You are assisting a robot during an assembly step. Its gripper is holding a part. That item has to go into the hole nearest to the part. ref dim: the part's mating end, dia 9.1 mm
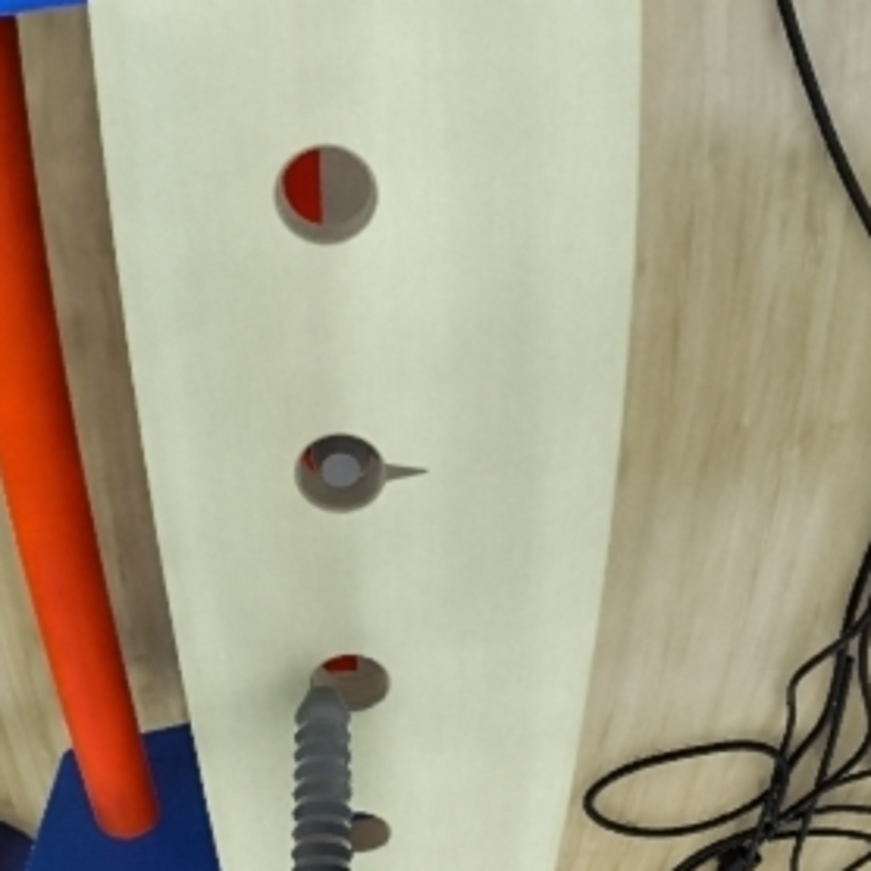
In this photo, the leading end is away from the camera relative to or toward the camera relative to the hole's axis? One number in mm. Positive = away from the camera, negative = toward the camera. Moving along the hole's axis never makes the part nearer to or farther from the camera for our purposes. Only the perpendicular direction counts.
0.2
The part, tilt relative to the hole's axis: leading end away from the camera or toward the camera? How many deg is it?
13° toward
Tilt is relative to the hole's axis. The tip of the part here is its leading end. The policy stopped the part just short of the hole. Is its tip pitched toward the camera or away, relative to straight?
Its tip is pitched toward the camera.
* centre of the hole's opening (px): [350, 684]
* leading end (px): [322, 695]
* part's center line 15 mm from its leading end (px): [322, 774]
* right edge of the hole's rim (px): [387, 684]
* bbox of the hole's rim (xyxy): [313, 656, 387, 710]
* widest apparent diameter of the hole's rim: 74 px
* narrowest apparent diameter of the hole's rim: 54 px
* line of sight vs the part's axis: 57°
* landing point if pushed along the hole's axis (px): [323, 684]
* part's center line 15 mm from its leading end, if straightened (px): [320, 761]
